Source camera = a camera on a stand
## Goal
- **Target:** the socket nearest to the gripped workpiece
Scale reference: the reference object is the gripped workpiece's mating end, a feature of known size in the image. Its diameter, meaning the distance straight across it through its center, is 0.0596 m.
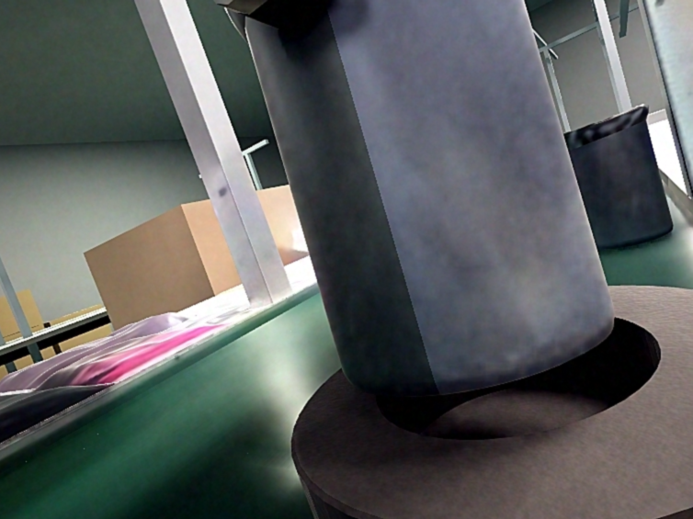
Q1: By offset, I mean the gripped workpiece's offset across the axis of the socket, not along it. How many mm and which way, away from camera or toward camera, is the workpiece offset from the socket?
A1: 4 mm toward the camera.

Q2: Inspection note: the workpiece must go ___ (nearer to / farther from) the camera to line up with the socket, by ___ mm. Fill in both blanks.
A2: Farther from, 4 mm

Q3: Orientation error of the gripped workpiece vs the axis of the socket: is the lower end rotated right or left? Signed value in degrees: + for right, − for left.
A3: -1

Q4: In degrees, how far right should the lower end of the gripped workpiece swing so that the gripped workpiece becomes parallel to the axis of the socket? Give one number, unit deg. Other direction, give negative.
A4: 1

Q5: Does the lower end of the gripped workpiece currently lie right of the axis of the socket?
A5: no

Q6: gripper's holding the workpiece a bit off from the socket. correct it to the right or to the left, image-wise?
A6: to the right

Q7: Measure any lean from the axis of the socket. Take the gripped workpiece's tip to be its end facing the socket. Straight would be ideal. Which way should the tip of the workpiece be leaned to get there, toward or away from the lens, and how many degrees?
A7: Away from the lens, 7°

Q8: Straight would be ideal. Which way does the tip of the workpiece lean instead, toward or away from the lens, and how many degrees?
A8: Toward the lens, 7°

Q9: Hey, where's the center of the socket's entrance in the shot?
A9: x=501, y=362

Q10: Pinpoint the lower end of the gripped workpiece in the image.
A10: x=471, y=350

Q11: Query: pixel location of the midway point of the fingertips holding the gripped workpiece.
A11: x=388, y=61

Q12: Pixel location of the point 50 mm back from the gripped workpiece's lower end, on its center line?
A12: x=411, y=143

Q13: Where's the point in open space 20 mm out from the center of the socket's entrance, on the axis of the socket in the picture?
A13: x=476, y=283

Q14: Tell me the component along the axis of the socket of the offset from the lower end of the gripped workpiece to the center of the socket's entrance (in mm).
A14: 6 mm

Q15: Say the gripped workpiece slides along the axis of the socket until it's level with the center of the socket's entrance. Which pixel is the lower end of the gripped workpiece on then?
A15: x=479, y=374

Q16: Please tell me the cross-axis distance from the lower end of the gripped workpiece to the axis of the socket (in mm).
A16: 7 mm
